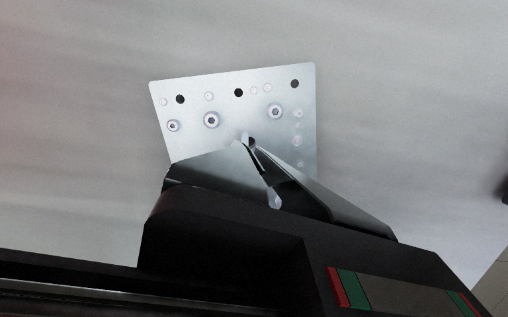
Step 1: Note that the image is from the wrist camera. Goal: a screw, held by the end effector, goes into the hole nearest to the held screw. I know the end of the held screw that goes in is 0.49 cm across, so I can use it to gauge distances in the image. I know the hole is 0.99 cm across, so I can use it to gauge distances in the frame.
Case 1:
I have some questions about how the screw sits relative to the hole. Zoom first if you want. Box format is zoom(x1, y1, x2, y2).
zoom(200, 80, 300, 180)
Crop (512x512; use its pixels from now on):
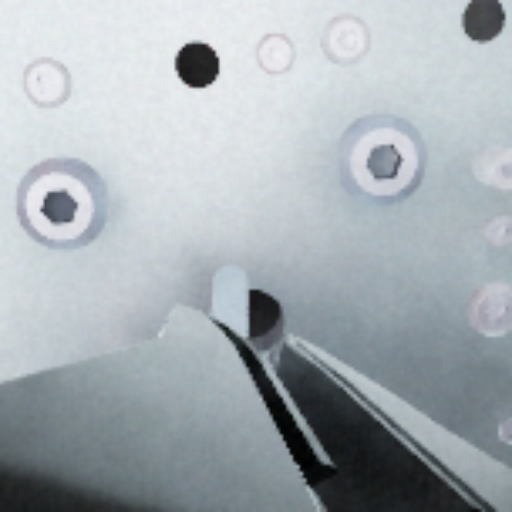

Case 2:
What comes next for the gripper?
Tilt the screw's tail end 2 degrees right and 20 degrees toward the top of the picture, pivoting on its leading end. Move the screw 3.1 mm right and 7.4 mm toward the bottom of the picture. Then slide it straight in.
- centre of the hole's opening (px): (251, 322)
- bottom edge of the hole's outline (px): (252, 354)
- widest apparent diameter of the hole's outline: 67 px
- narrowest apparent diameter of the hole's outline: 64 px
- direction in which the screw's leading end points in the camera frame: [-0.02, -0.63, 0.78]
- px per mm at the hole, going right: 6.7

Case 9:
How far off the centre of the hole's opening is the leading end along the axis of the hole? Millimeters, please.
Hard to tell from nearly end-on: about 0 to 13 mm. A side view would settle it.
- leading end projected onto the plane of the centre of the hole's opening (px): (230, 273)
